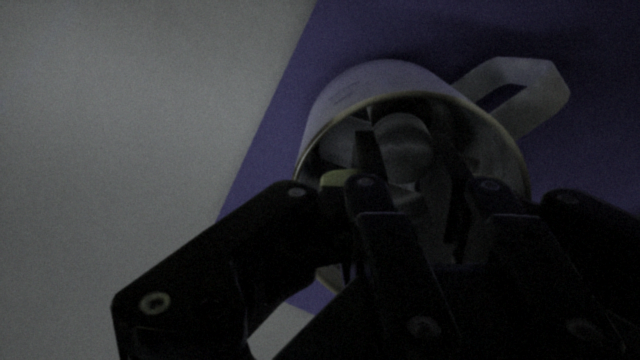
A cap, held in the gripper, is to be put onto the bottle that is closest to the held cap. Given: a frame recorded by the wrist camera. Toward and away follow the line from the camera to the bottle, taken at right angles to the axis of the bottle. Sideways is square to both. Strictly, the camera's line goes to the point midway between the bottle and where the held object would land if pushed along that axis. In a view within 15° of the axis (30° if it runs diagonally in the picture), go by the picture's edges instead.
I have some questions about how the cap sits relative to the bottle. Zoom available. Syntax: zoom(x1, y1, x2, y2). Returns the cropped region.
zoom(310, 80, 450, 220)
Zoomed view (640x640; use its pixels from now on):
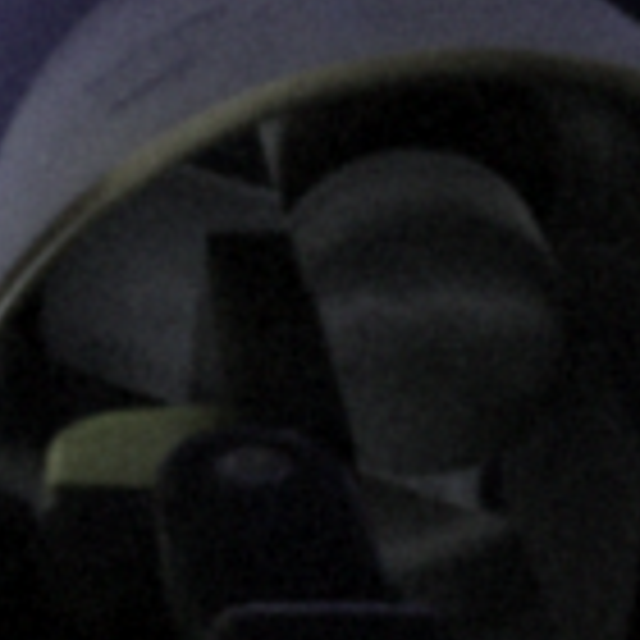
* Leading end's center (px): [403, 278]
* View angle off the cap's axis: 25.4°
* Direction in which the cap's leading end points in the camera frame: [-0.01, -0.47, 0.88]
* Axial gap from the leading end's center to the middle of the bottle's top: 0.83 cm
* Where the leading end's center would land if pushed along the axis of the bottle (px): [391, 251]

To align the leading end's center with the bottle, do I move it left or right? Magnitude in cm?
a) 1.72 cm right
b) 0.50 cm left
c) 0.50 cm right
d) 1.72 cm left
c

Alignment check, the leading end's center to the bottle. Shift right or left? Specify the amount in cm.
0.50 cm right

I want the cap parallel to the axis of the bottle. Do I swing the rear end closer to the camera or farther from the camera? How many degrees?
8.8° closer

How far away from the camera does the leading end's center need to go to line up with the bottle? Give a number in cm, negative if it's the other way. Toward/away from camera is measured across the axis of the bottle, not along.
-0.27

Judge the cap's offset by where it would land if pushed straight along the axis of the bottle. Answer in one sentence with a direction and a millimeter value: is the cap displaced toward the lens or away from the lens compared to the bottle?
It is displaced 2.7 mm away from the lens.
